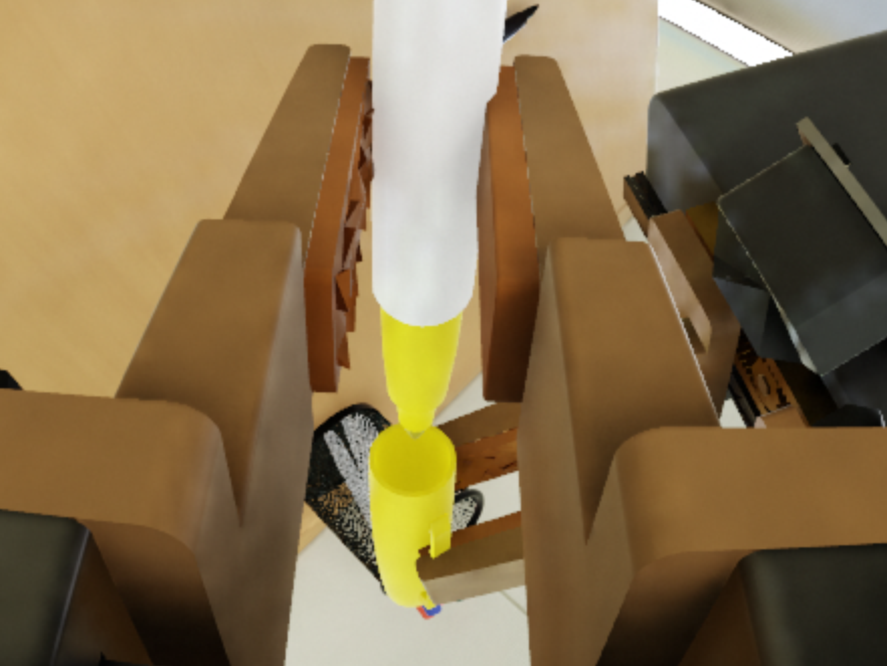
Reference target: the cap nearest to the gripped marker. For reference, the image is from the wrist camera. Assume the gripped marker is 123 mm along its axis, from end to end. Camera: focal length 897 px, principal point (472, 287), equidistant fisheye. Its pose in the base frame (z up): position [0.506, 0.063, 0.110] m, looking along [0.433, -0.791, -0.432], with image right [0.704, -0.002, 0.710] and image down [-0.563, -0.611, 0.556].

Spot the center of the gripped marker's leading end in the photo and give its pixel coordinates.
(414, 436)
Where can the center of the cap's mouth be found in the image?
(412, 458)
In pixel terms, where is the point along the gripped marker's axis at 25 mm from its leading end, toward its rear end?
(419, 342)
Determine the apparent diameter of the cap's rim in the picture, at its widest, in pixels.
77
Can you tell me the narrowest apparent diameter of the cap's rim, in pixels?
66
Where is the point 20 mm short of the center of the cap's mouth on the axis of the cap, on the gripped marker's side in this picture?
(414, 384)
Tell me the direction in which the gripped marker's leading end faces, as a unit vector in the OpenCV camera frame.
[-0.08, 0.63, 0.78]
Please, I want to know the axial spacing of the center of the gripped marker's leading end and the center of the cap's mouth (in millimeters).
0
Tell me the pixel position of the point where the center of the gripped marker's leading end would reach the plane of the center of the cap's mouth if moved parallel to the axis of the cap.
(414, 437)
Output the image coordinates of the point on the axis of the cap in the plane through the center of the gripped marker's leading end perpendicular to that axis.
(412, 457)
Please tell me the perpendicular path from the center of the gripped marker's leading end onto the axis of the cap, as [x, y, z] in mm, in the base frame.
[-2.8, 0.2, 2.4]
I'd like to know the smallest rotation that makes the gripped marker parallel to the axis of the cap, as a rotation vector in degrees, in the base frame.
[-1, 0, 0]
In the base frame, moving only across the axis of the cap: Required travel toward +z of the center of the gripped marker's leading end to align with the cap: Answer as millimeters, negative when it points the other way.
2
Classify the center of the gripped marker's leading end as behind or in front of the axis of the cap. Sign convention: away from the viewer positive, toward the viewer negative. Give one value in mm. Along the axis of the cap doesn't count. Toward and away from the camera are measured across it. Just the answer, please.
4
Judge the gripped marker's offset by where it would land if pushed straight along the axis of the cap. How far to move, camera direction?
4 mm toward the camera.
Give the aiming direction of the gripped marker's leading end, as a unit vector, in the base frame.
[-0.07, -1.00, -0.04]
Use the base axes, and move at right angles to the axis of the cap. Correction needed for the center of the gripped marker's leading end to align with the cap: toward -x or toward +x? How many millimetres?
3 mm -x
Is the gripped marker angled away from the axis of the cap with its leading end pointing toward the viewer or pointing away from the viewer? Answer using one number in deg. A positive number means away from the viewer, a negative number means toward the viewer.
1
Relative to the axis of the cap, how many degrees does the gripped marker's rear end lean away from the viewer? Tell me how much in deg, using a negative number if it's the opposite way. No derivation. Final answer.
-1
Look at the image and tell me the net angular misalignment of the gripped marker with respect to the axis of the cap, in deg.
2
